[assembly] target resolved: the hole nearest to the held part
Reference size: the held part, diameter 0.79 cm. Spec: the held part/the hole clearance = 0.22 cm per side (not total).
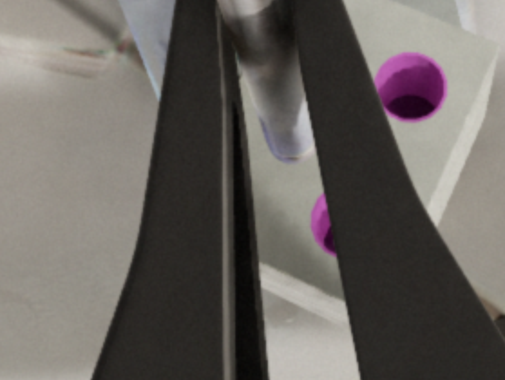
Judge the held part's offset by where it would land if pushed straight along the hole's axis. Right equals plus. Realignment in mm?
7 mm

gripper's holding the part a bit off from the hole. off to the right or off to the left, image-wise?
to the left

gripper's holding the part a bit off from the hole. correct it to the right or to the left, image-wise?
to the right

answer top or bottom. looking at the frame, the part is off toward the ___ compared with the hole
top

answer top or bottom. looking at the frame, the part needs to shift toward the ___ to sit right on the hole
bottom
